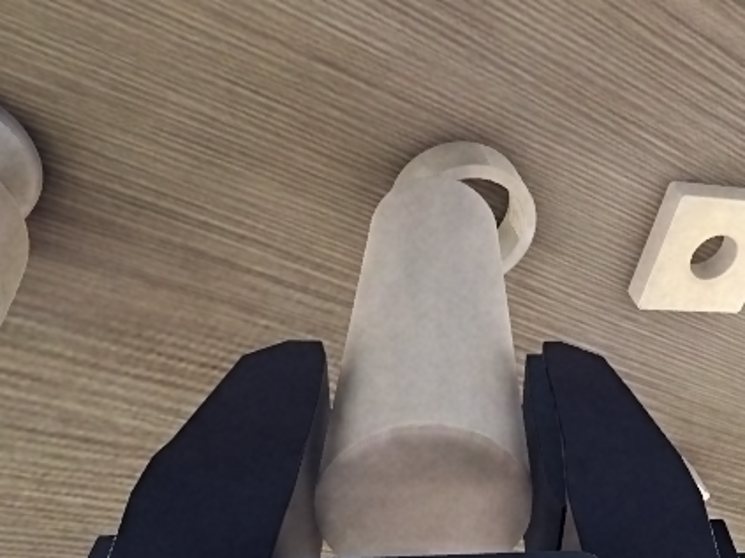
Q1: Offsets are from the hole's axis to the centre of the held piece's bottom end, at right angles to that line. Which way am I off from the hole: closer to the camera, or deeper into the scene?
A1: Closer to the camera.
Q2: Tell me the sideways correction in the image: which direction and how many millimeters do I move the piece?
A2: Right, 8 mm
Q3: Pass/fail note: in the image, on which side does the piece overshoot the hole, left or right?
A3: Left
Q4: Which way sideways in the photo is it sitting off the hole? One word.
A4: left
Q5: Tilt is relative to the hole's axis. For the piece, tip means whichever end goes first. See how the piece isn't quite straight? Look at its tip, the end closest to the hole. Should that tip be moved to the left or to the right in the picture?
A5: Left
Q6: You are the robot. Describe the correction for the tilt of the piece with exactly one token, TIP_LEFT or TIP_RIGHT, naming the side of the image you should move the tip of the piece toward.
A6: TIP_LEFT
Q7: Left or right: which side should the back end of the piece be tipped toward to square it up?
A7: Right
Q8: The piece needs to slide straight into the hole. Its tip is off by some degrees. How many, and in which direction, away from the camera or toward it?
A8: 10.7 degrees, away from the camera.
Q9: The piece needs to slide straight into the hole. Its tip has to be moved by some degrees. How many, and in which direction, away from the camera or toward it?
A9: 10.7 degrees, toward the camera.
